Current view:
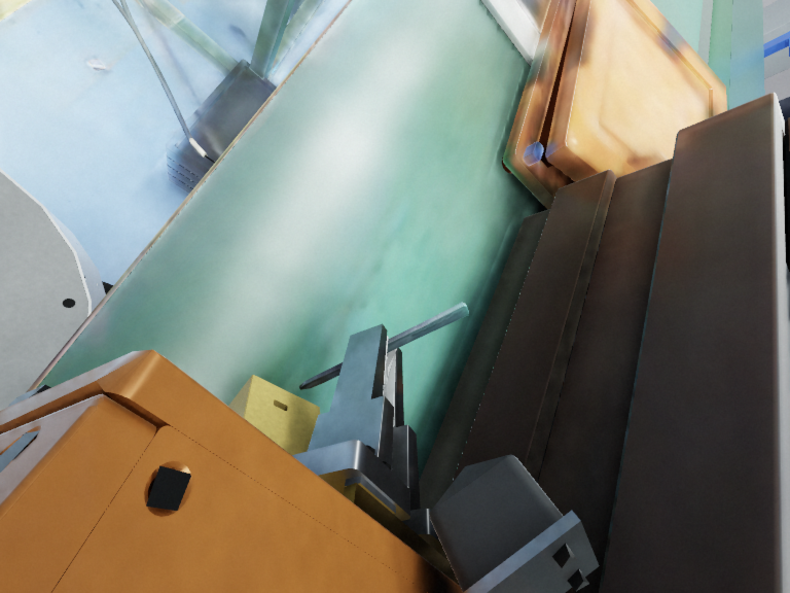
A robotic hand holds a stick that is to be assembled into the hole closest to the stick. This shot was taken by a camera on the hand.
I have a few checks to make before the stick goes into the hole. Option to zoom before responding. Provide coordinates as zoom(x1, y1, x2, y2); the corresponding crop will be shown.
zoom(260, 350, 370, 460)
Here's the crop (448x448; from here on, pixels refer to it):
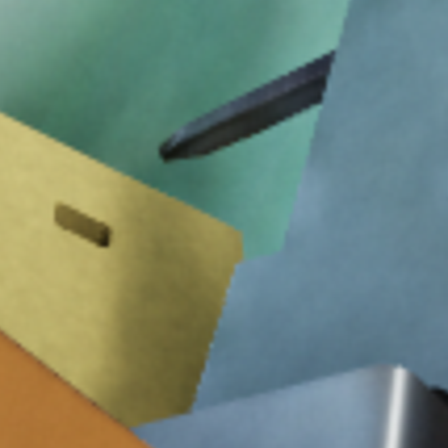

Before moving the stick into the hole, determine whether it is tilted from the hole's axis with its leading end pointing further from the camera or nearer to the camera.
Further

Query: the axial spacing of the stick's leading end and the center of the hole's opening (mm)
8

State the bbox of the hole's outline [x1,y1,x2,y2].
[53, 200, 111, 250]

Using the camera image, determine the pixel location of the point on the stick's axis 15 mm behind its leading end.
(281, 97)

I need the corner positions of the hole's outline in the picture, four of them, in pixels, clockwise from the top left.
(55, 200), (111, 226), (110, 250), (53, 224)

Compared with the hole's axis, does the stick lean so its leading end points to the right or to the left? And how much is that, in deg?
25 deg left

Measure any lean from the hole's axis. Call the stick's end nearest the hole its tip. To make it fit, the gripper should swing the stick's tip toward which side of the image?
Right

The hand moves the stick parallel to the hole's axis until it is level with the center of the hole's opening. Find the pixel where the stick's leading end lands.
(119, 210)

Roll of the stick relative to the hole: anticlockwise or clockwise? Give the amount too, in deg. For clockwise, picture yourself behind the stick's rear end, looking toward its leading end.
Hard to tell from this view: somewhere between 5 deg clockwise and 33 deg anticlockwise. I'd look again from closer, or from another side.

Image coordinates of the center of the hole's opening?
(83, 225)

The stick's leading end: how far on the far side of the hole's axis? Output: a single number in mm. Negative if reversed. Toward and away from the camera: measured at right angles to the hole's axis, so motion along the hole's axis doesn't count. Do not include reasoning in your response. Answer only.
7

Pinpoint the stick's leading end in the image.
(163, 154)

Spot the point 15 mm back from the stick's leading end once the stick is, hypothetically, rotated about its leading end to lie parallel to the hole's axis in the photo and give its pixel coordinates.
(245, 49)
